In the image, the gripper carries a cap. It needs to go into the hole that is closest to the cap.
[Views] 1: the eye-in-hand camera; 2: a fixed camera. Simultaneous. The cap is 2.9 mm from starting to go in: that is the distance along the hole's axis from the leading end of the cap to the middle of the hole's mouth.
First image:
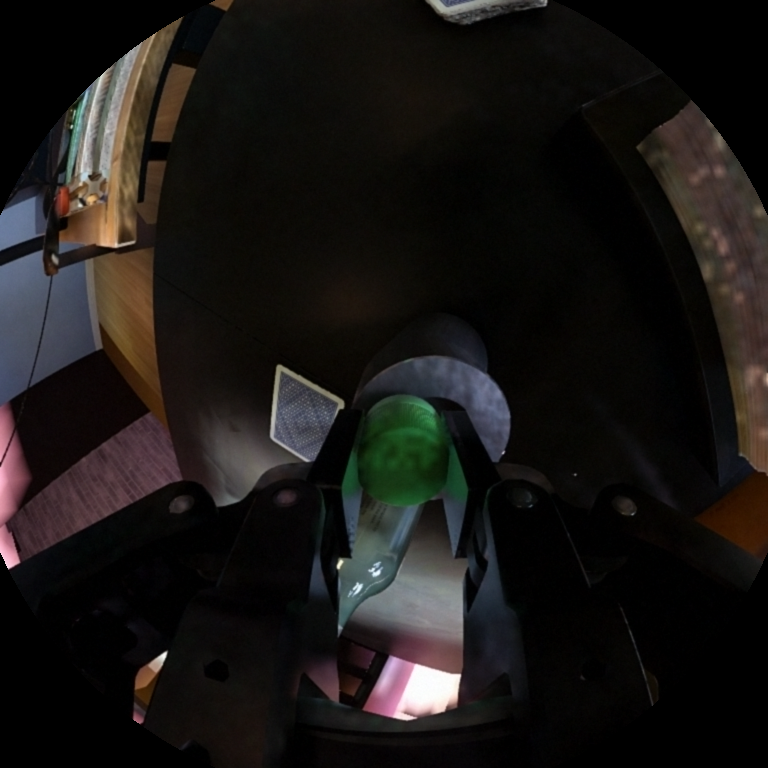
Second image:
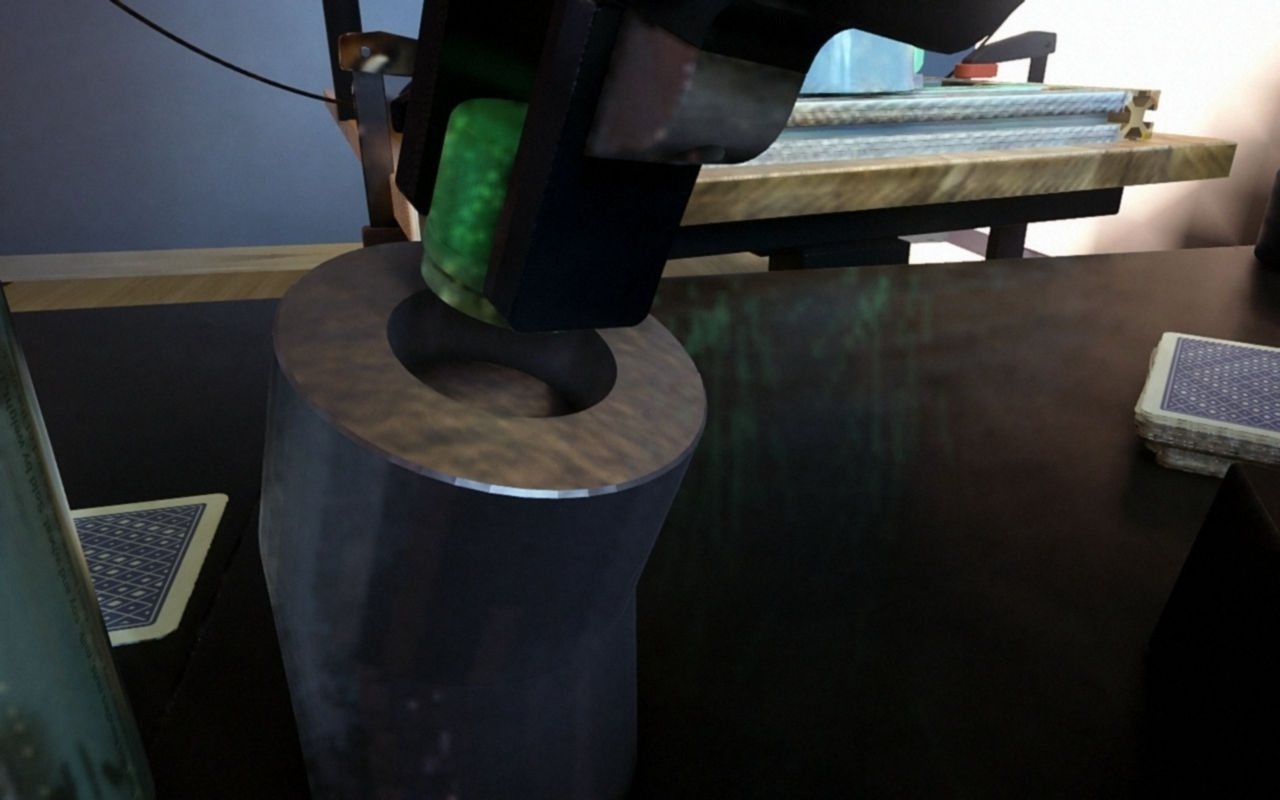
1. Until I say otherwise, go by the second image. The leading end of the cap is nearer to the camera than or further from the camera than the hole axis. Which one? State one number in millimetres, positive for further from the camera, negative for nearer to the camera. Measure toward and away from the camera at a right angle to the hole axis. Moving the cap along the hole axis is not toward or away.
10.9

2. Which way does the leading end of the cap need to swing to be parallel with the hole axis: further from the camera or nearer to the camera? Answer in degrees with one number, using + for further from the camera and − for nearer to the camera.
1

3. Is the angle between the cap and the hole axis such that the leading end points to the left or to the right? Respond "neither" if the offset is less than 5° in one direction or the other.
neither
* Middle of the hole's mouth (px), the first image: (430, 439)
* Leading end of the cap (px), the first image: (402, 430)
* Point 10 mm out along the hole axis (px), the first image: (434, 455)
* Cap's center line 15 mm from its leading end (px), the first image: (403, 456)
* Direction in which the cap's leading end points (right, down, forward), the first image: [0.04, -0.31, 0.95]
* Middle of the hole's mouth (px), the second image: (506, 344)
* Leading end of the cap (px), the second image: (509, 286)
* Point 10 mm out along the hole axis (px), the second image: (522, 280)
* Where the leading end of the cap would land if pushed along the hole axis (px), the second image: (505, 303)
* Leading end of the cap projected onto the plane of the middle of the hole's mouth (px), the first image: (402, 426)

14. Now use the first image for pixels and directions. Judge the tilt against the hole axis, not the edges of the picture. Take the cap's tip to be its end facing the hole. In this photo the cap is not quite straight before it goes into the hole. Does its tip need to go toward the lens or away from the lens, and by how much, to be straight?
Toward the lens, 2°

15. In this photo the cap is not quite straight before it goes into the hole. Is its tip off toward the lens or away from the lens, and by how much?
Away from the lens, 2°

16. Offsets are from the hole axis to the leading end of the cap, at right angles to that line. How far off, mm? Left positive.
8.9 mm

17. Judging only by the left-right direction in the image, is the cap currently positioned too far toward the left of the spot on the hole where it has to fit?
Yes

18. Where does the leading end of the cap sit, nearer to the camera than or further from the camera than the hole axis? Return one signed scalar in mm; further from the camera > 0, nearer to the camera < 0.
-6.4

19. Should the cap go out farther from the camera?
Yes
